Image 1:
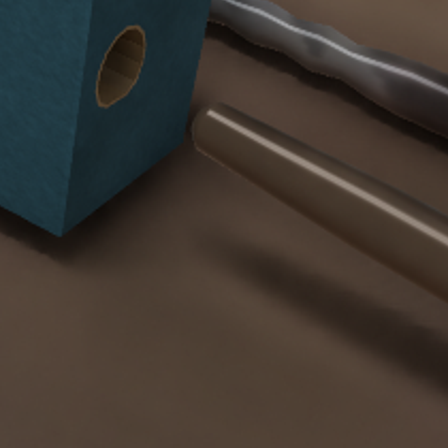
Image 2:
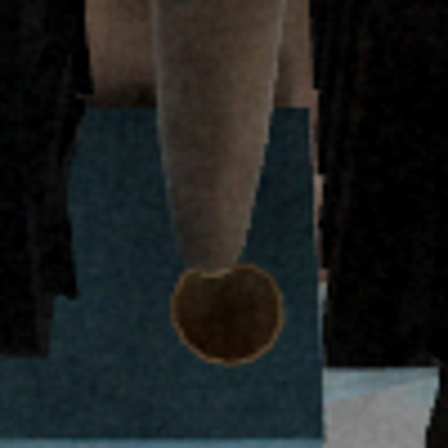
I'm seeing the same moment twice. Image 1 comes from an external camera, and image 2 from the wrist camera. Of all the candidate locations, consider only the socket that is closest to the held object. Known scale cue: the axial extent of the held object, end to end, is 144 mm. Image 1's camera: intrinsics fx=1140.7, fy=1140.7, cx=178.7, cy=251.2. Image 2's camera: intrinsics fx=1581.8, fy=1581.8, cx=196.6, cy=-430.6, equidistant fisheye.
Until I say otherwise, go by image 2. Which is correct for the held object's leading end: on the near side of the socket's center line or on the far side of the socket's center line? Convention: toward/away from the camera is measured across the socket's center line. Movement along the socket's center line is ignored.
Far side
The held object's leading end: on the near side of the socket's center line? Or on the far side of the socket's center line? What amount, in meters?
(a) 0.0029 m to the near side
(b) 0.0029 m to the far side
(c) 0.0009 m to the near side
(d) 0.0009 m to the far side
b
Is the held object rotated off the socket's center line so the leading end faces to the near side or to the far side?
Near side
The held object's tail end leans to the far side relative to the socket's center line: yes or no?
Yes
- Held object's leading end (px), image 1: (198, 119)
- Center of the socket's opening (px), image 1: (122, 66)
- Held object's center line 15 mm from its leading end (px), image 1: (316, 186)
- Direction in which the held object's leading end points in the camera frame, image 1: [-0.83, -0.50, 0.26]
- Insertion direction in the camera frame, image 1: [-0.84, -0.44, 0.32]
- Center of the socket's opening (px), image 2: (226, 310)
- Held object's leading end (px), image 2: (209, 245)
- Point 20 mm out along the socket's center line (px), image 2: (234, 240)
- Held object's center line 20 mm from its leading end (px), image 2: (212, 136)
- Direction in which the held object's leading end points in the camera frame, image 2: [-0.01, 0.73, 0.68]
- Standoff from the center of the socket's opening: 0.0094 m
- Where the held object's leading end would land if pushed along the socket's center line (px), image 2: (207, 277)
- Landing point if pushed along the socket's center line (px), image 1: (126, 85)
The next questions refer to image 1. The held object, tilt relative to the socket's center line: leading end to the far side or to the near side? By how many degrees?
3 degrees to the near side
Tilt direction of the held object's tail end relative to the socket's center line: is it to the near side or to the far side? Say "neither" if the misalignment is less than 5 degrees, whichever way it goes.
neither
